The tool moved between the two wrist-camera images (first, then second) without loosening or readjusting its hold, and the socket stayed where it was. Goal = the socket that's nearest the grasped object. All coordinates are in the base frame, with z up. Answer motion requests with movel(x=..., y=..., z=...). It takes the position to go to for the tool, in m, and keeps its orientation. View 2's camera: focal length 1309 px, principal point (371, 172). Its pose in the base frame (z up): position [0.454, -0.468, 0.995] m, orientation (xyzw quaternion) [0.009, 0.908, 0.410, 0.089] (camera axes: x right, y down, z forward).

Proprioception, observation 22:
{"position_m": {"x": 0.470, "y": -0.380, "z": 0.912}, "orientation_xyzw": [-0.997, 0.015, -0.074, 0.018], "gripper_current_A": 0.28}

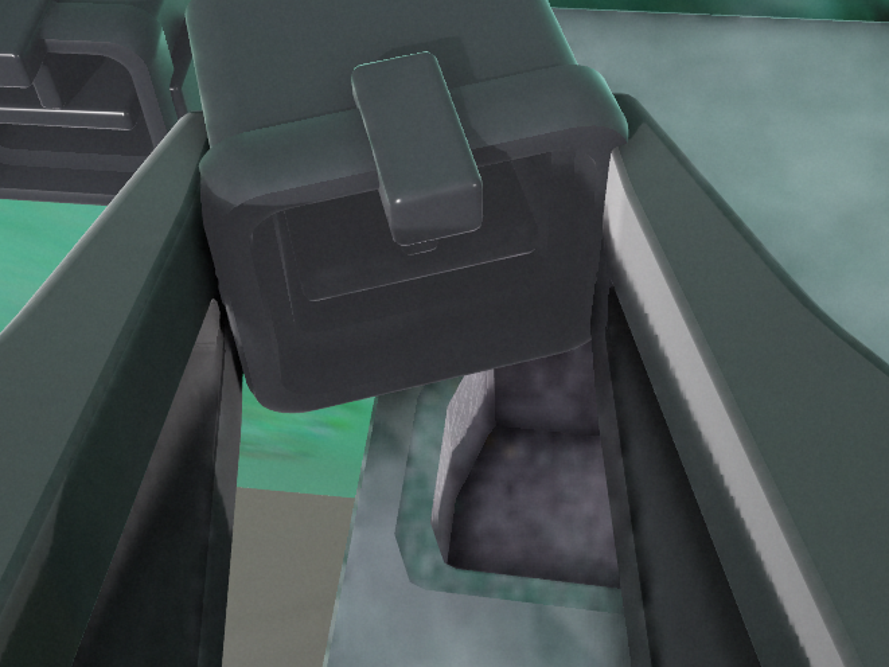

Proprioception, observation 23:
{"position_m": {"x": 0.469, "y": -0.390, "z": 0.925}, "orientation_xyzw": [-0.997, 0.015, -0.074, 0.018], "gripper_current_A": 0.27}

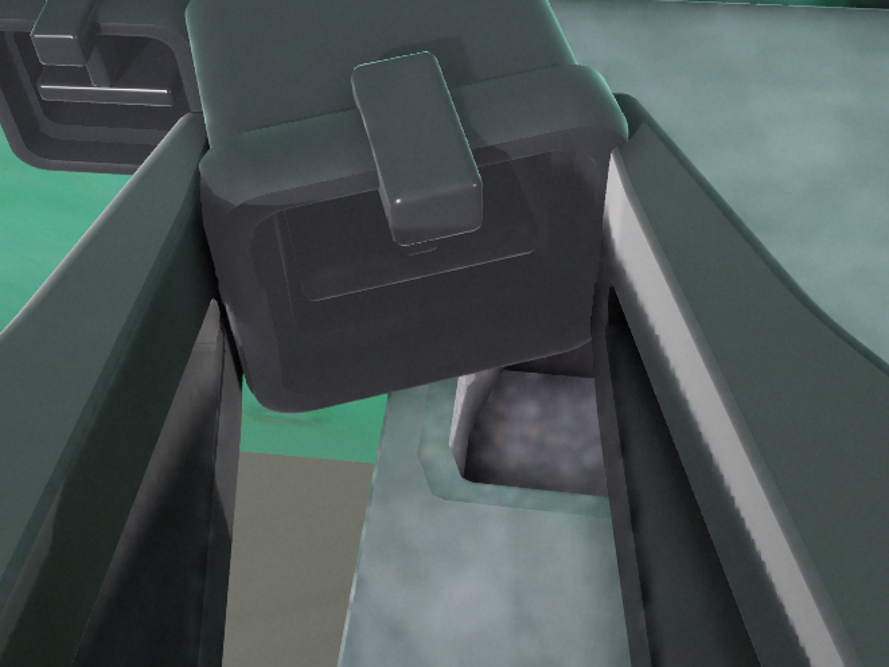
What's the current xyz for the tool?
{"x": 0.469, "y": -0.390, "z": 0.925}
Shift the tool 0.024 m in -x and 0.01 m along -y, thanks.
movel(x=0.445, y=-0.400, z=0.925)
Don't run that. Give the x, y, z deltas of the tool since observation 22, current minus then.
{"x": -0.001, "y": -0.010, "z": 0.013}
